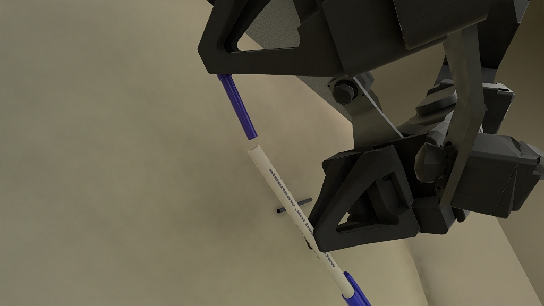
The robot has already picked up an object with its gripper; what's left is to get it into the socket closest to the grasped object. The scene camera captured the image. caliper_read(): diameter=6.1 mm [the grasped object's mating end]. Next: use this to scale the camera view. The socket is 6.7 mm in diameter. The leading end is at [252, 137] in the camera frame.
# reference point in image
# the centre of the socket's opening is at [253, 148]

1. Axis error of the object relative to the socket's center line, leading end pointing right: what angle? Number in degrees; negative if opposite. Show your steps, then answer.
Leading end at [252, 137]
30 mm back along its center line: [230, 89]
If it were straight, that would be at [224, 93]
The difference has a component of 8.0 px right
At about 1.77 px/mm, that's 8.0 / 1.77 = 4.5 mm
Its back end leans asin(4.5 / 30) = 9° that way, so its leading end points left
=> -9

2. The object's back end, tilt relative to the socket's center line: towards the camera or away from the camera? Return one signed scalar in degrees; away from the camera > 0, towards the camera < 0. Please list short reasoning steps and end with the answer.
If it were straight, the object would be seen about 87° from end-on
It's seen about 81° from end-on
Its back end leans 87 - 81 = 6° towards the camera, so its leading end points away from the camera
=> -6
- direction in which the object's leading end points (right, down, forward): [0.39, 0.89, 0.25]
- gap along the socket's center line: 5.7 mm
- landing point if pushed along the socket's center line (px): [258, 145]
